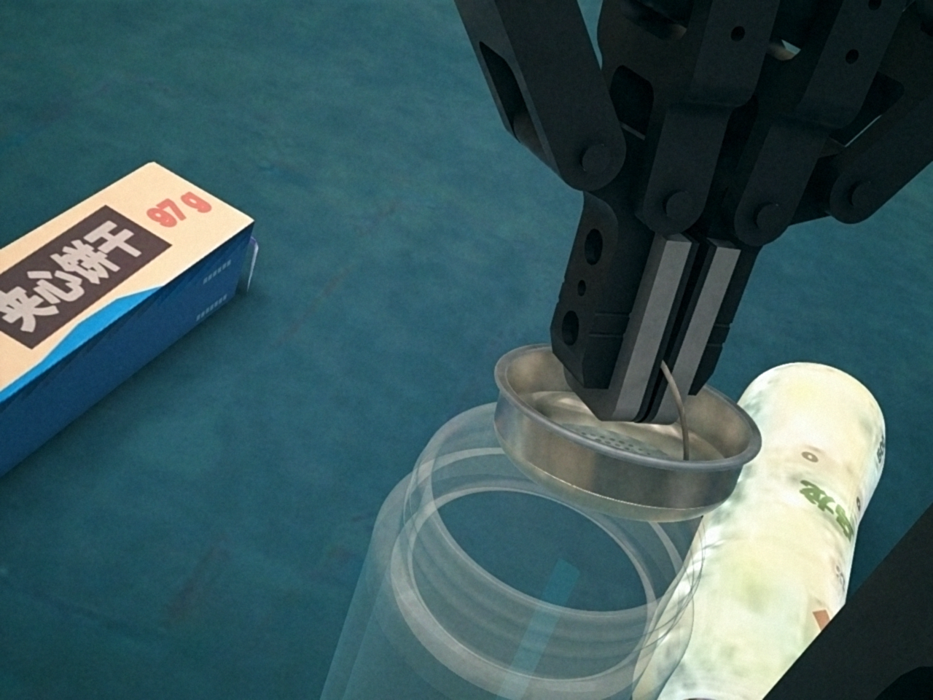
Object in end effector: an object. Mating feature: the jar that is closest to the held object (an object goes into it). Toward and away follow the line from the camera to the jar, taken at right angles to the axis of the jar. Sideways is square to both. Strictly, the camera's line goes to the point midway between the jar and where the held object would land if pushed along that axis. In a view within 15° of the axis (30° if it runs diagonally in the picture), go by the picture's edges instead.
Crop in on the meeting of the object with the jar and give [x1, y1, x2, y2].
[300, 120, 880, 700]
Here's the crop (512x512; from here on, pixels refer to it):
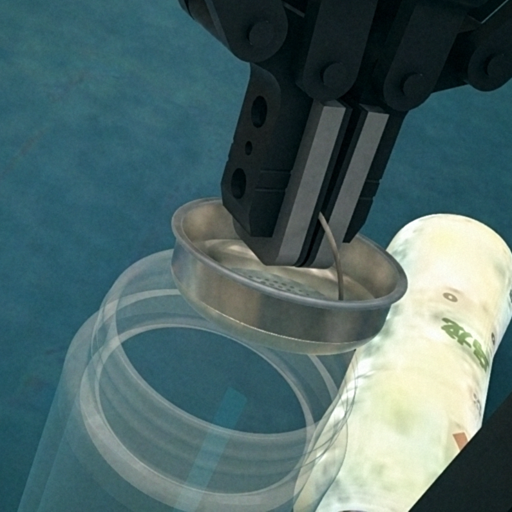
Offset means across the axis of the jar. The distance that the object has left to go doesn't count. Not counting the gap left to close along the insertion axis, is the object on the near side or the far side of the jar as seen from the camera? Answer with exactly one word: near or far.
far
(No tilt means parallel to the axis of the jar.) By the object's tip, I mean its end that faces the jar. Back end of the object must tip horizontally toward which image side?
Right
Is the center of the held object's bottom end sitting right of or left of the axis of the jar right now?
right
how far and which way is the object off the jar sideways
5 mm right
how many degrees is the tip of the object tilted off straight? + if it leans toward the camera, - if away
+17°
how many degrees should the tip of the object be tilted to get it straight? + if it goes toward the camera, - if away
-17°
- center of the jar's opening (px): [233, 335]
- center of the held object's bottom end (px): [271, 309]
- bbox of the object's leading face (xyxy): [175, 264, 367, 360]
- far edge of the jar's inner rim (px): [265, 266]
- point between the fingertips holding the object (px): [287, 218]
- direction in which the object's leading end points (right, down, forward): [-0.23, 0.91, 0.35]
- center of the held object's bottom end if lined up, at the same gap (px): [245, 309]
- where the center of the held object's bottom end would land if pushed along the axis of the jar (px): [259, 335]
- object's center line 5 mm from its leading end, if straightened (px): [278, 293]
